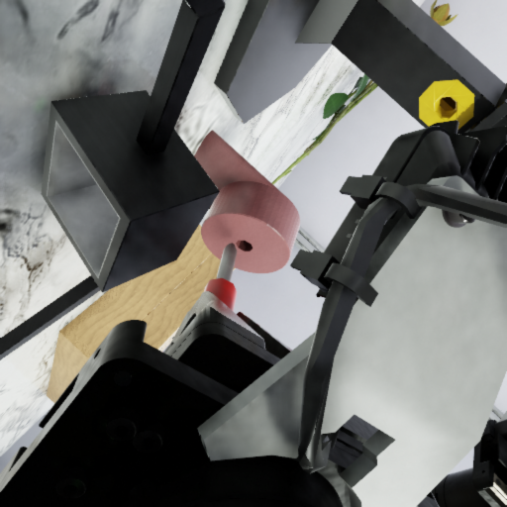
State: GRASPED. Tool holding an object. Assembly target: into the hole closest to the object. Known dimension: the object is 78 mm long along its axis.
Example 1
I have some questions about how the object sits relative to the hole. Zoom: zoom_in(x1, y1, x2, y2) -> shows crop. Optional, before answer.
zoom_in(150, 190, 250, 290)
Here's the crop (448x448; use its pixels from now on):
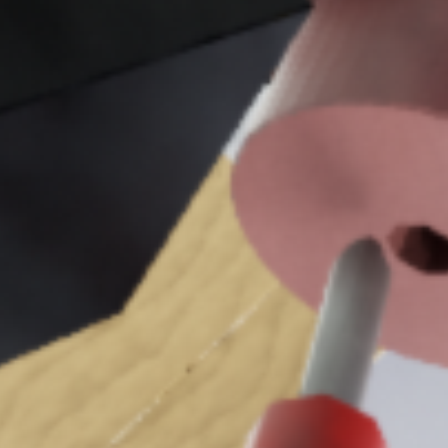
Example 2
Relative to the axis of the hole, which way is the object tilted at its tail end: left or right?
right
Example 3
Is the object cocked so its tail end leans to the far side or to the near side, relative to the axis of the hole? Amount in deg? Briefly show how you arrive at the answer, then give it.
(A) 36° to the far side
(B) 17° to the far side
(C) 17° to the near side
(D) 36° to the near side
If it were straight, the object would be seen about 56° from end-on
It's seen about 39° from end-on
Its tail end leans 56 - 39 = 17° to the near side, so its leading end points to the far side
Final answer: C
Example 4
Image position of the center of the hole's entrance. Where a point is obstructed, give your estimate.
[424, 249]
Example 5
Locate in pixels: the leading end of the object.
[368, 245]
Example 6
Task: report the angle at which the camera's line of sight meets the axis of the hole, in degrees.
55
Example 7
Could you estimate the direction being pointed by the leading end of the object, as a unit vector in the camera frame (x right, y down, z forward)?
[0.11, -0.63, 0.77]
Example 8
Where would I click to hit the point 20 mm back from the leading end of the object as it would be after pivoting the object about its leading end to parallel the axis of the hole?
[313, 372]
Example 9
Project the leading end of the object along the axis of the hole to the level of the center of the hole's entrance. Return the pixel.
[380, 218]
